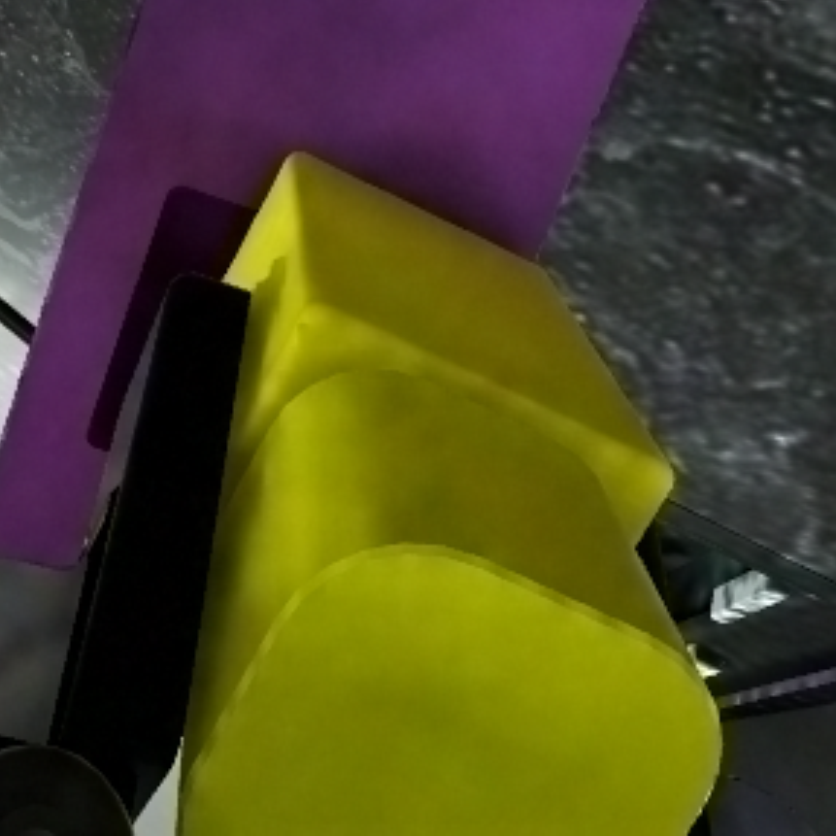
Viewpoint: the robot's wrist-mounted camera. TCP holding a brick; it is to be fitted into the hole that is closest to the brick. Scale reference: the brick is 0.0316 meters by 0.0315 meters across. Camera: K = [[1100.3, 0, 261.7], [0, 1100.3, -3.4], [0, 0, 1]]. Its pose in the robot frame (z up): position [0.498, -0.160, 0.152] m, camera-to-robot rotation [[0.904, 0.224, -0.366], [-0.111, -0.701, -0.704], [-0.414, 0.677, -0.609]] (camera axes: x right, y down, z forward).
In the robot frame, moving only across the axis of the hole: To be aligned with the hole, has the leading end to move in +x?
No
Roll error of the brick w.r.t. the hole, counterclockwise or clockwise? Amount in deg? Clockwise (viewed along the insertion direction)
8° clockwise
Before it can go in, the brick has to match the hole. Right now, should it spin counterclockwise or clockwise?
counterclockwise
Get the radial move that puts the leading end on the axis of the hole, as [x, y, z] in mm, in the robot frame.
[-7.9, -4.5, 7.3]
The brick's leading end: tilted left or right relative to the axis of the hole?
Left
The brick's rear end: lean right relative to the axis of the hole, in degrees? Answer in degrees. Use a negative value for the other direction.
2
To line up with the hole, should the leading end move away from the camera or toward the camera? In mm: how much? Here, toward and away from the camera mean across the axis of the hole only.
6 mm away
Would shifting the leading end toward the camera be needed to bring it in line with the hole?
No
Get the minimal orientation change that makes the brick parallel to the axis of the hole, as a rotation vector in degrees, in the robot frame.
[3, -2, 0]
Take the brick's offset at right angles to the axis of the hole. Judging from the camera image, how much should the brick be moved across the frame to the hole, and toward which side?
10 mm toward the left
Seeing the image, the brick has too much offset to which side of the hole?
The right
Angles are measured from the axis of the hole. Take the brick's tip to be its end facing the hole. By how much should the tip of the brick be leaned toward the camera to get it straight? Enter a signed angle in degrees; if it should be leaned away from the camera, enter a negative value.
2°
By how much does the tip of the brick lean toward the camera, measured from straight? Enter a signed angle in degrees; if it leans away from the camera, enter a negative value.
-2°
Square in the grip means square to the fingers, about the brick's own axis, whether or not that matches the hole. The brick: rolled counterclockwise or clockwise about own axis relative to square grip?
Clockwise
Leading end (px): (355, 332)
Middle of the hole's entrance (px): (268, 362)
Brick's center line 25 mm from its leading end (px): (382, 464)
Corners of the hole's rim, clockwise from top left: (171, 181), (462, 277), (359, 531), (82, 443)
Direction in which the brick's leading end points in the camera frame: [-0.01, -0.16, 0.99]
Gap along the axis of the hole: 5 mm
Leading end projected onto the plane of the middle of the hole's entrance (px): (353, 311)
